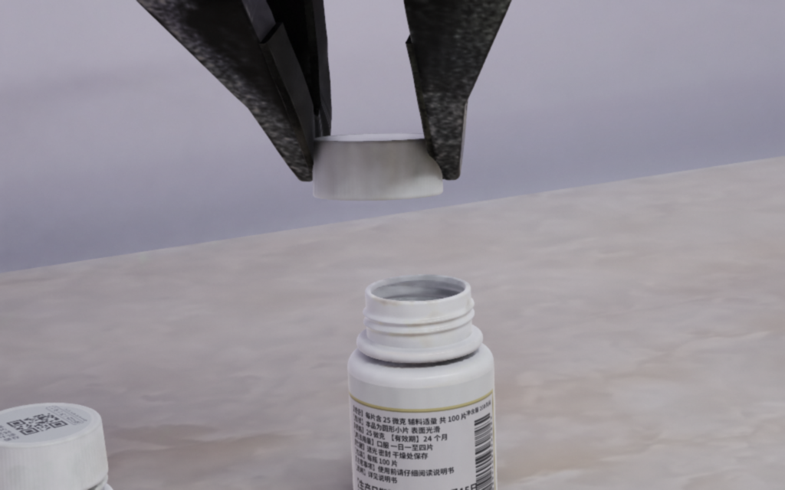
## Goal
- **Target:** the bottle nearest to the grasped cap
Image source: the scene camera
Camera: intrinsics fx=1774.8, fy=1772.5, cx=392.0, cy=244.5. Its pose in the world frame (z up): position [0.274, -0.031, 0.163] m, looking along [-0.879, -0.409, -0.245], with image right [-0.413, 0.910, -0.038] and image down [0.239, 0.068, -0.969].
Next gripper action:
Tilt the grasped cap's tail end 7 degrees nearer to the camera, pivoting on its bottom. Move the grasped cap 8 mm to the right and 11 mm further from the camera. Then guide it straight on.

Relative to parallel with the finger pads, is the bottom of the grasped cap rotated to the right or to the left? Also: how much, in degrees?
0 degrees

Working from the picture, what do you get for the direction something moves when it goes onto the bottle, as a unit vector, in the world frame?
[0.00, 0.00, -1.00]

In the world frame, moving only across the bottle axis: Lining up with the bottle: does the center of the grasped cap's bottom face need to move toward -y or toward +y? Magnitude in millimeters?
+y, 3 mm
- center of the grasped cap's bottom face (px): (377, 194)
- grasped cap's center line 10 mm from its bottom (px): (376, 149)
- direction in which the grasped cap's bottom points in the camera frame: [0.03, 0.99, 0.12]
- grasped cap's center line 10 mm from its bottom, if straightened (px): (376, 149)
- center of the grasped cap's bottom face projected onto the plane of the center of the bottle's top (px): (382, 301)
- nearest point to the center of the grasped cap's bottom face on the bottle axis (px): (414, 182)
